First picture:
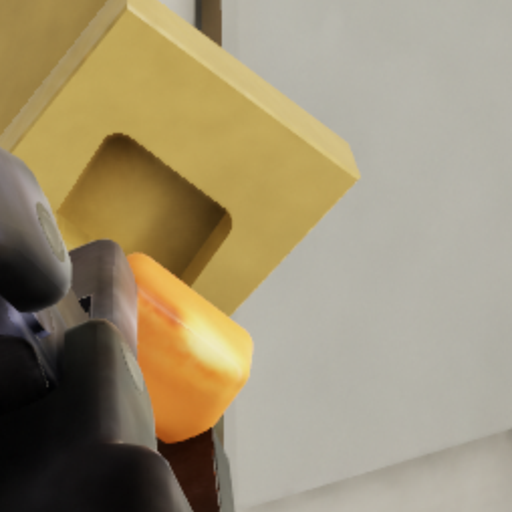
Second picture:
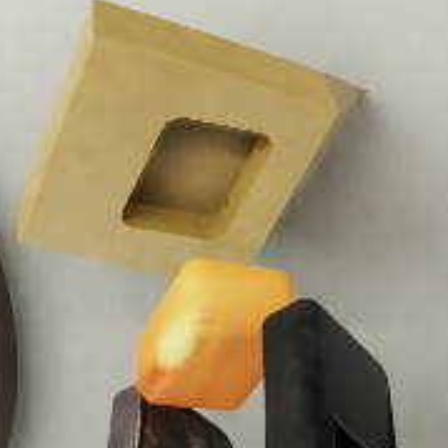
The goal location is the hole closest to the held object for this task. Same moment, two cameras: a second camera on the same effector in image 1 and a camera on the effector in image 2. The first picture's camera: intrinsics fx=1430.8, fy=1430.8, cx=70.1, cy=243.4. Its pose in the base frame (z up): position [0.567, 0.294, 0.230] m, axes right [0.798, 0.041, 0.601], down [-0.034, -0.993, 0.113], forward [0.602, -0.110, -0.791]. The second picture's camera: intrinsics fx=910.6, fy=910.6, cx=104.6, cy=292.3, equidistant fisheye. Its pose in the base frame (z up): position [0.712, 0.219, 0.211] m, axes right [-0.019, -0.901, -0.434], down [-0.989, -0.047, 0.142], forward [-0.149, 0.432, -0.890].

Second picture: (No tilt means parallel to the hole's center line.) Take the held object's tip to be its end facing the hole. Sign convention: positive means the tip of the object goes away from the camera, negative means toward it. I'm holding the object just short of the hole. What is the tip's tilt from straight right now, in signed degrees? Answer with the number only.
-5

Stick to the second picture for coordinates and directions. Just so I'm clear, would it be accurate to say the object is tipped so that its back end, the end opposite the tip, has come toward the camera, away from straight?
No

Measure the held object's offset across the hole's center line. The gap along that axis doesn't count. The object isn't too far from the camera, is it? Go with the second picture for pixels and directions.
No, it isn't.

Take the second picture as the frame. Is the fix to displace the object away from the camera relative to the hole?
Yes

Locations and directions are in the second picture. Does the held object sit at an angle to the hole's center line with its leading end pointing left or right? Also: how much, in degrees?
Right, 1 degree

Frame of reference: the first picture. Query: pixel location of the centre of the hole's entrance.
[143, 222]

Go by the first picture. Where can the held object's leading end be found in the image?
[165, 329]

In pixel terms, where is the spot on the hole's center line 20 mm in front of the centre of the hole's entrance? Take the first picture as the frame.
[145, 284]

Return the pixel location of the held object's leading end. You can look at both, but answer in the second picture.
[209, 303]

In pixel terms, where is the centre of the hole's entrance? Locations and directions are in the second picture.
[195, 181]

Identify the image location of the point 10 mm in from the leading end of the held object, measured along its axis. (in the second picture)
[215, 358]

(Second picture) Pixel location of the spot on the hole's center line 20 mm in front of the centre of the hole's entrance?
[206, 258]

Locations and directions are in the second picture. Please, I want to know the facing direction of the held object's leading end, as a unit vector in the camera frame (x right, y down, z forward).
[-0.01, -0.75, 0.67]

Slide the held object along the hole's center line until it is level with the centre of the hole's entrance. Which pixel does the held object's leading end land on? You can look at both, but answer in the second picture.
[192, 171]

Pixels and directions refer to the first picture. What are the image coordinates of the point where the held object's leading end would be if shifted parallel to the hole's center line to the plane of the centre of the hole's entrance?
[158, 222]
